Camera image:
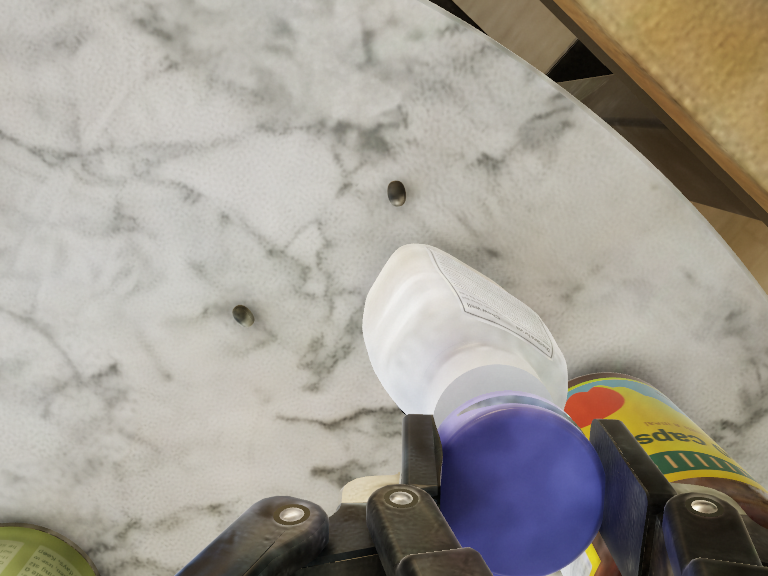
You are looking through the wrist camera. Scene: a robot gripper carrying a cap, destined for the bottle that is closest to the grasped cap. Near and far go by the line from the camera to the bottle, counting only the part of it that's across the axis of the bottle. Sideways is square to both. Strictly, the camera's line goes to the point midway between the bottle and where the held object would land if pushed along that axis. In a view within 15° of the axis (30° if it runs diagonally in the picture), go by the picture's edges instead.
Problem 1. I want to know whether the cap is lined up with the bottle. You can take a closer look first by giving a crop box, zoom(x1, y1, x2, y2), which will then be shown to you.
zoom(340, 246, 670, 576)
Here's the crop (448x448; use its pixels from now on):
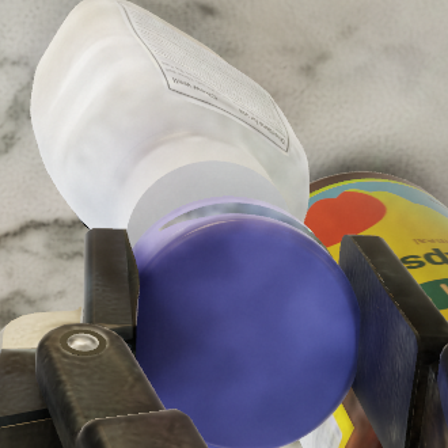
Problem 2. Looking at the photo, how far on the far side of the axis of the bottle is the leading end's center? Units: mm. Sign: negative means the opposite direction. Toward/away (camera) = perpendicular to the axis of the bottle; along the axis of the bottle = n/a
-2.9
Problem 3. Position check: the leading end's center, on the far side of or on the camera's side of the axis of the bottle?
Camera's side
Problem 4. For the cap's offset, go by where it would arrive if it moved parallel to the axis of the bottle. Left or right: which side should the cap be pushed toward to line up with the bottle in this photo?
right
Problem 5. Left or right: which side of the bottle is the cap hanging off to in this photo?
left
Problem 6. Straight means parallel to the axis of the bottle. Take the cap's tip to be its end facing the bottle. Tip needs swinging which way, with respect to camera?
Toward the camera.
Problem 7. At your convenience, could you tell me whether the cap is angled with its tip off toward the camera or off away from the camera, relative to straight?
Away
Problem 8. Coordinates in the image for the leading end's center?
(228, 306)
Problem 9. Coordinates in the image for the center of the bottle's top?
(209, 241)
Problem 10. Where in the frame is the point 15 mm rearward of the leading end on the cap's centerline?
(243, 343)
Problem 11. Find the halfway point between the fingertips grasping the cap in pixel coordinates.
(227, 279)
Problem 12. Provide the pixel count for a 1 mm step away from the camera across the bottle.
4.5
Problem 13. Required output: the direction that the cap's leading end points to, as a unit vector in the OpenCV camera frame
[0.01, -0.12, 0.99]
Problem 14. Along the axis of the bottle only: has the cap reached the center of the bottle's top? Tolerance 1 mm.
No
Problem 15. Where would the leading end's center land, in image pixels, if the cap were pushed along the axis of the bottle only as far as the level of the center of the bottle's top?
(197, 232)
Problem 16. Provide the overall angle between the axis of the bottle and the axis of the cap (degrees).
7°
